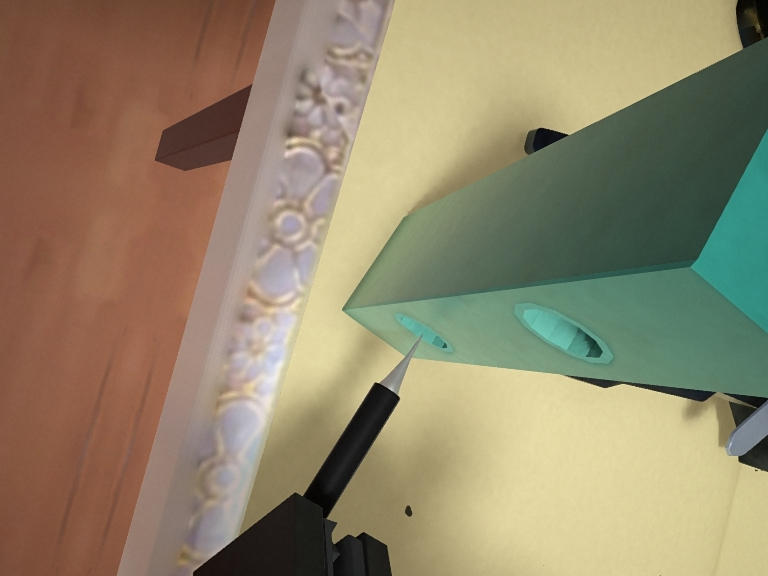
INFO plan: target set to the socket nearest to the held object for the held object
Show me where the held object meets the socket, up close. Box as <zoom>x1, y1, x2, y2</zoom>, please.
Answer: <zoom>340, 280, 520, 460</zoom>
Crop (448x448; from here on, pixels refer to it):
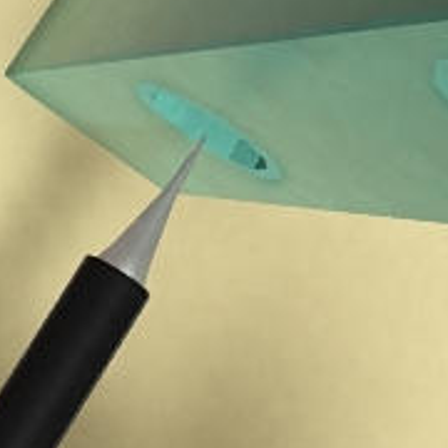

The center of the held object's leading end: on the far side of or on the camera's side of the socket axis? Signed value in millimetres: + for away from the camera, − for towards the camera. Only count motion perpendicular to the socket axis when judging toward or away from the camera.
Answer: -3

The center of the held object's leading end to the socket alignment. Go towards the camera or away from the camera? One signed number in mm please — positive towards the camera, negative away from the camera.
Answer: -3
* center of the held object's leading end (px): (207, 133)

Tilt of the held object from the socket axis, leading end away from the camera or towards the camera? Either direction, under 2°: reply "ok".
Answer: ok
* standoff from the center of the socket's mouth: 1 mm
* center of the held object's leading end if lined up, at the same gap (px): (202, 139)
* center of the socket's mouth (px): (207, 131)
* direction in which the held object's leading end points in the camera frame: [0.53, -0.81, 0.23]

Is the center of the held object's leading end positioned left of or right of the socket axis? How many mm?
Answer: 0 mm
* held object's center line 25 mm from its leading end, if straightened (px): (46, 387)

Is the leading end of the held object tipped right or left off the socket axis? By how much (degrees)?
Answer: 0°
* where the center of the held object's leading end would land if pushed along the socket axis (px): (212, 125)
